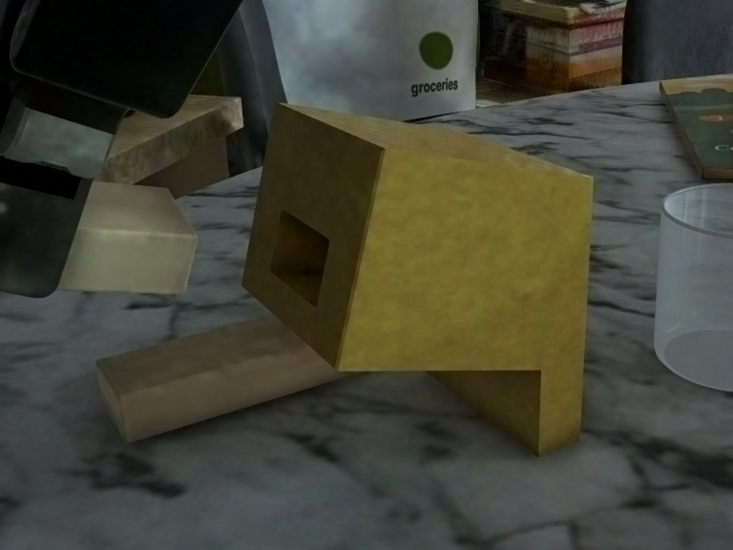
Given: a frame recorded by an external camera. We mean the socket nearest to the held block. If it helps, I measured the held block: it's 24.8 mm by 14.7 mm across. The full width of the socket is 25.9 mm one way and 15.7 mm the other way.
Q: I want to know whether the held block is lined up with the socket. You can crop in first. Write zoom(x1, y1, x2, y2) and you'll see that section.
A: zoom(0, 20, 450, 470)
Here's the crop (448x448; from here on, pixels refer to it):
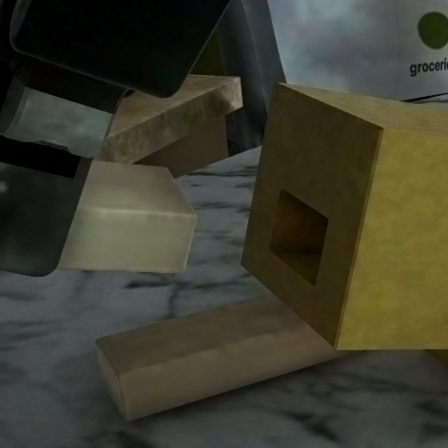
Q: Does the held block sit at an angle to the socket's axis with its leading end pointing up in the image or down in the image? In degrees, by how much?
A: 0 degrees
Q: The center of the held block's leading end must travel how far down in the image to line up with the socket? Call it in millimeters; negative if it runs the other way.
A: 1.9
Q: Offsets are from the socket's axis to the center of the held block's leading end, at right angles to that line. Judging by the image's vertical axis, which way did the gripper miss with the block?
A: Up
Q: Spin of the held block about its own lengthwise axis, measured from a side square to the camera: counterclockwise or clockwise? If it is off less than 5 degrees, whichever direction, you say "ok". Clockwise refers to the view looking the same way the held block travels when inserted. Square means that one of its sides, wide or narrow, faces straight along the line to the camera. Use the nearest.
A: Clockwise
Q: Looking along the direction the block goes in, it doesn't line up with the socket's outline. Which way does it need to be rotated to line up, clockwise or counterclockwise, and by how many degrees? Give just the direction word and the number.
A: counterclockwise 11
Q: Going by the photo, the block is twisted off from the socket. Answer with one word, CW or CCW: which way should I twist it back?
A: CCW
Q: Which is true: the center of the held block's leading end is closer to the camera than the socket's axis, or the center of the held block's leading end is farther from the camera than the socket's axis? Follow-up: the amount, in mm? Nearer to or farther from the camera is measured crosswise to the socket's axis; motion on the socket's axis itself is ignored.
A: Farther, 10.3 mm
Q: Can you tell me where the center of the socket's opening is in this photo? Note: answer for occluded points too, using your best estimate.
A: (297, 235)
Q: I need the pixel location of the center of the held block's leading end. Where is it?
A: (176, 218)
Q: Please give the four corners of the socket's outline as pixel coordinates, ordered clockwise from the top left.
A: (280, 187), (329, 219), (315, 287), (269, 250)
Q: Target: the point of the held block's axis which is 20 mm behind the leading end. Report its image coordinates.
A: (86, 213)
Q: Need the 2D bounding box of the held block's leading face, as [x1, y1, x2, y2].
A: [155, 166, 199, 274]
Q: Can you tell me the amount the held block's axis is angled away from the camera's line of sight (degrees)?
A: 71 degrees
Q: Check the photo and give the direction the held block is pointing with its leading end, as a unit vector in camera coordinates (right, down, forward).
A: [0.86, 0.04, 0.51]
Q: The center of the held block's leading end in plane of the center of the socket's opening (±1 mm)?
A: No
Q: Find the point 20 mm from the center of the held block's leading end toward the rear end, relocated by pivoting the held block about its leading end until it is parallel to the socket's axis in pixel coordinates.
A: (86, 212)
